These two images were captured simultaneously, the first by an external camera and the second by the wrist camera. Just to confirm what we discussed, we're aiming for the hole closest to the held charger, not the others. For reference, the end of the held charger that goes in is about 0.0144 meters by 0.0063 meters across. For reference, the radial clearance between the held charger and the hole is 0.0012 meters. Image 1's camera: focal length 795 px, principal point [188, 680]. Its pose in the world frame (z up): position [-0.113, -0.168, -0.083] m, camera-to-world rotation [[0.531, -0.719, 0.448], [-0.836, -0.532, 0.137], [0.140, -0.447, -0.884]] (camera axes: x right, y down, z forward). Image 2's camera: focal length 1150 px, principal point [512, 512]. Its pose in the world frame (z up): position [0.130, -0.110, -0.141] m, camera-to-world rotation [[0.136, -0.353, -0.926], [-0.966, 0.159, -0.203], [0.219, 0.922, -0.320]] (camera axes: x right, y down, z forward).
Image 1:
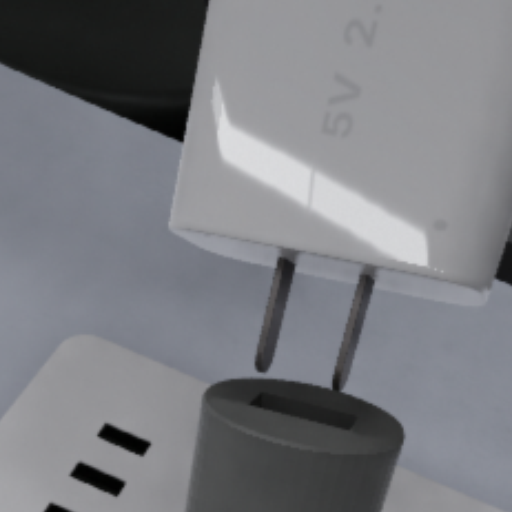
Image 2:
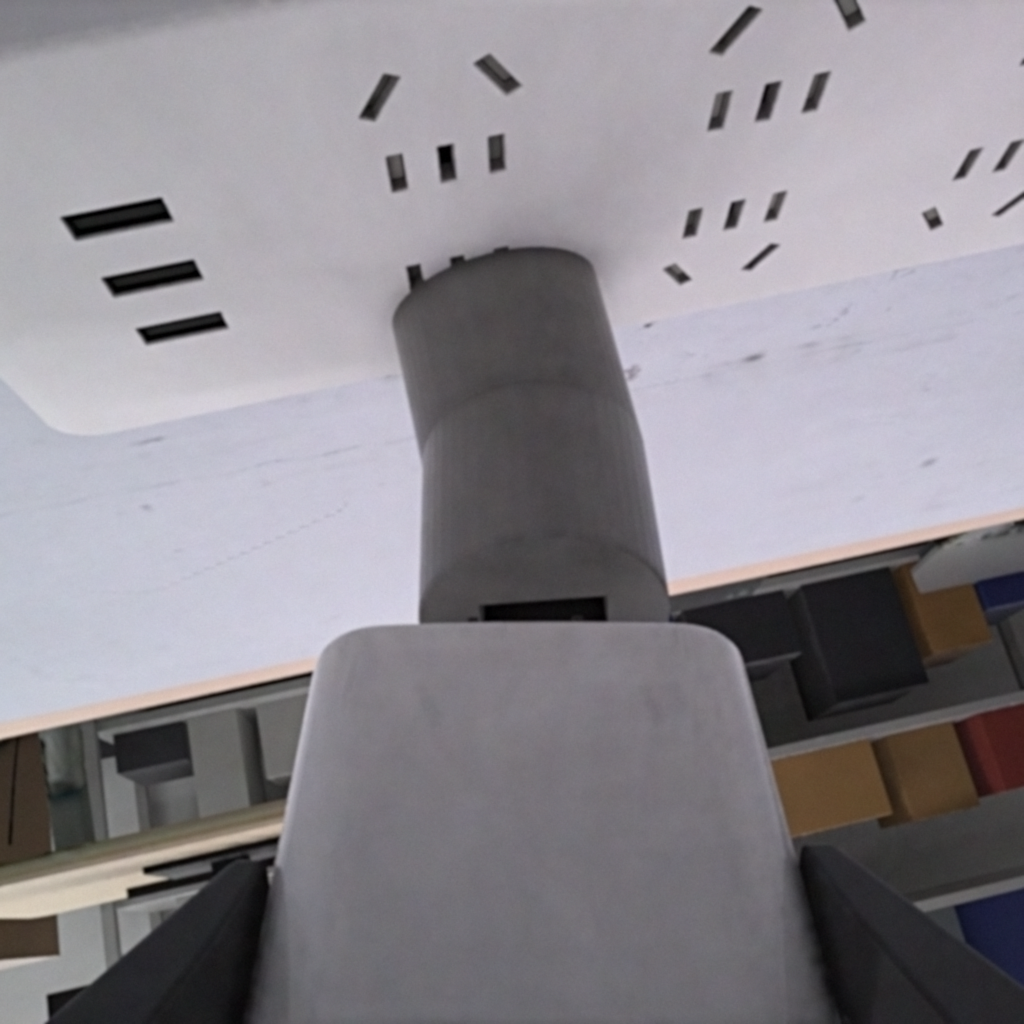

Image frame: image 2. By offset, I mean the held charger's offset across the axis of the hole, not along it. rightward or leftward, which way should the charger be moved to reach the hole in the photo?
rightward

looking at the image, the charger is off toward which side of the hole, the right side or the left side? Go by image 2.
the left side

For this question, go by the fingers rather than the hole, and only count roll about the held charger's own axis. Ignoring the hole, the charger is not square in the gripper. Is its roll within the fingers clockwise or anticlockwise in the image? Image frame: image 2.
Clockwise

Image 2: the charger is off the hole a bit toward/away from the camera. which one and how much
toward, 3.3 mm

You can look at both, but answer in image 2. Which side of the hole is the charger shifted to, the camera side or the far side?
The camera side, 3.3 mm.

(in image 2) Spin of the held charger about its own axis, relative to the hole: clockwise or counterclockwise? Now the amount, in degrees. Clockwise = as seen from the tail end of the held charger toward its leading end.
clockwise, 4.6 degrees

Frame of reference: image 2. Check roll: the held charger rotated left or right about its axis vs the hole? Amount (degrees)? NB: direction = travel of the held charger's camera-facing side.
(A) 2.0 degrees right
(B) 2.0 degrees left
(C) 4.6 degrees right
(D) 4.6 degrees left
C

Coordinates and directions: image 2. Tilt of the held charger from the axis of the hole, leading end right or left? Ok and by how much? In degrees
right, 0.7 degrees

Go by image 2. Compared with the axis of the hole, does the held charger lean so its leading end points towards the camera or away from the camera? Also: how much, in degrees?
away, 13.4 degrees

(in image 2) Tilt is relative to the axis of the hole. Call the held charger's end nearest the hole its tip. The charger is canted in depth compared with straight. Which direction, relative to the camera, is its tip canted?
Away from the camera
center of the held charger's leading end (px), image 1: [298, 381]
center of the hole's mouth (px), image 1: [304, 410]
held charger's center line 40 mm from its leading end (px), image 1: [372, 90]
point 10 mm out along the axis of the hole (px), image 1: [319, 346]
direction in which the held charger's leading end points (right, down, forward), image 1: [-0.21, 0.90, 0.39]
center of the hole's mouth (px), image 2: [544, 620]
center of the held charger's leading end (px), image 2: [525, 625]
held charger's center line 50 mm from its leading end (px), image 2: [535, 972]
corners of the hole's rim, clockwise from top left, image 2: [478, 604], [607, 595], [608, 635], [484, 644]
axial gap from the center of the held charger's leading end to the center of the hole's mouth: 3.3 mm
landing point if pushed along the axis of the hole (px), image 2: [523, 605]
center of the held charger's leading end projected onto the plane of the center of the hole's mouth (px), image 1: [293, 401]

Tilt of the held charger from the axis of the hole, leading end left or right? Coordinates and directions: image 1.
left

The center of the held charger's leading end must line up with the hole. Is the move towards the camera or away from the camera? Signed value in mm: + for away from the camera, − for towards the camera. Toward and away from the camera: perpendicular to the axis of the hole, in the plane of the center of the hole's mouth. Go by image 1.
-3.7
